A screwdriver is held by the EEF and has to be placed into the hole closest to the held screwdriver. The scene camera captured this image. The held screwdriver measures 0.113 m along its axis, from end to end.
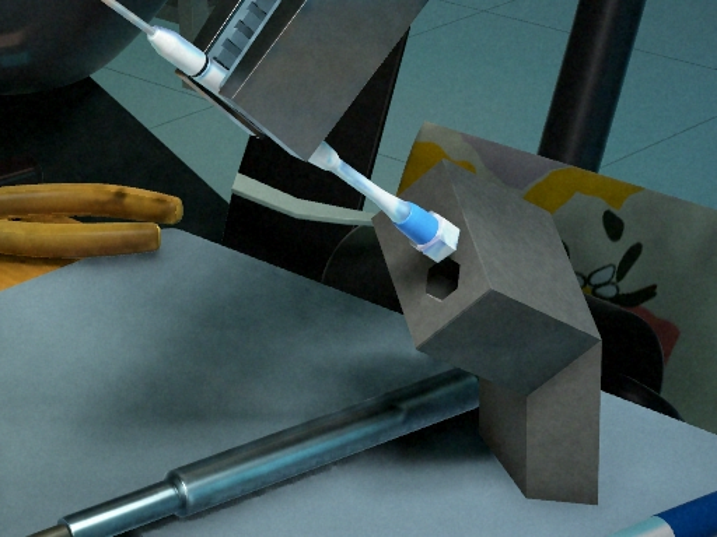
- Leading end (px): [442, 242]
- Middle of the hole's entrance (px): [442, 278]
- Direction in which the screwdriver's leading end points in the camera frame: [0.61, 0.42, 0.67]
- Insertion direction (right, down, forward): [0.68, 0.30, 0.67]
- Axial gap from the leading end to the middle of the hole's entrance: 4.3 mm
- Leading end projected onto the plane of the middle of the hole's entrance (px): [456, 249]
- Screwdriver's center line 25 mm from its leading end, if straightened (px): [362, 204]
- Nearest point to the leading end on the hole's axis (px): [429, 272]
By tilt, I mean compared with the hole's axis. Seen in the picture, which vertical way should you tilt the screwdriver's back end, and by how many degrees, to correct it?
Down, 8°
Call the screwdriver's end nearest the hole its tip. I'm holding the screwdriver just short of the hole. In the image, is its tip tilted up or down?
Down
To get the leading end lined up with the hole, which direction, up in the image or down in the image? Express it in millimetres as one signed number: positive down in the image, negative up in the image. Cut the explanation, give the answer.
6.9
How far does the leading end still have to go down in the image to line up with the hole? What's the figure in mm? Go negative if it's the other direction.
6.9
